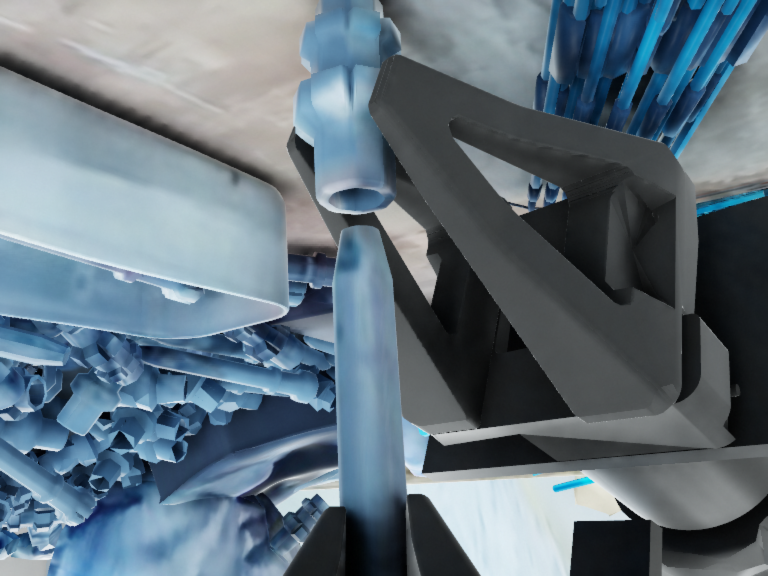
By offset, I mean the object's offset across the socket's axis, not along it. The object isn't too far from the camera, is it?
No, it isn't.
